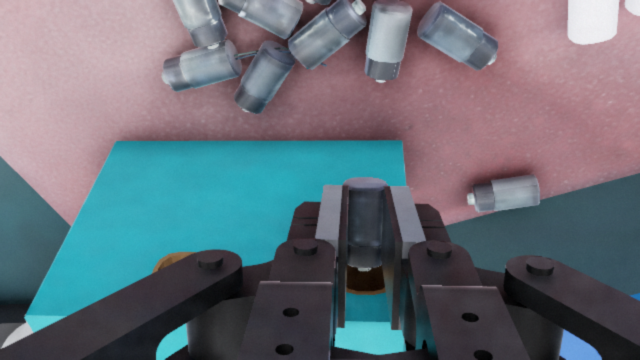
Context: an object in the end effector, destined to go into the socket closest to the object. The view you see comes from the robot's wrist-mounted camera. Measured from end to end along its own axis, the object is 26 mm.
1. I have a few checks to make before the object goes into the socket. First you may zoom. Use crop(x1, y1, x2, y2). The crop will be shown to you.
crop(310, 150, 470, 310)
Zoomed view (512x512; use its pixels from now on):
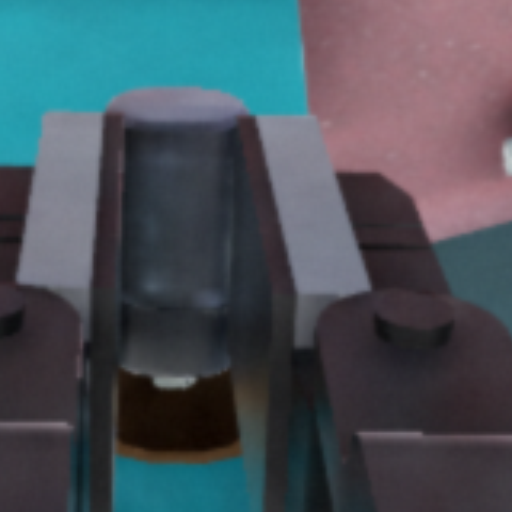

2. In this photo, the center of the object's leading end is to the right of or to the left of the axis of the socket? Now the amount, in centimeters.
0.04 cm left

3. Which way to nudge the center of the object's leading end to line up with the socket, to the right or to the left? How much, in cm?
0.04 cm right

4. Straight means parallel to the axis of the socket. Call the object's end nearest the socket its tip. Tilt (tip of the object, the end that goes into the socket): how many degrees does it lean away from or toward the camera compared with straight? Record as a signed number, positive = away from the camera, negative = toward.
-22°

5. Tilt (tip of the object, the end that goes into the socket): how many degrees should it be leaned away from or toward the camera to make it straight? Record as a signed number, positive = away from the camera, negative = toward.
22°

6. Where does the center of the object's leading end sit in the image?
[172, 380]

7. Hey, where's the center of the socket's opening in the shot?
[176, 395]

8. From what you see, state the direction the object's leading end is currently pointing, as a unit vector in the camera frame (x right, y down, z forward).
[0.01, 0.94, 0.33]

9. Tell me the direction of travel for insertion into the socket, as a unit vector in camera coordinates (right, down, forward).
[0.04, 0.75, 0.66]

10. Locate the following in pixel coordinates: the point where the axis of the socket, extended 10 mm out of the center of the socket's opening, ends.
[177, 321]

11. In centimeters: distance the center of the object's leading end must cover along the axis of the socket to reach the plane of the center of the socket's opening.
0.25 cm

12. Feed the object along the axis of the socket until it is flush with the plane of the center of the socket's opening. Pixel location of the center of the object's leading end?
[172, 398]

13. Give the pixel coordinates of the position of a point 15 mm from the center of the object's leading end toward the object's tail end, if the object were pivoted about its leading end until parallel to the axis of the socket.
[173, 265]
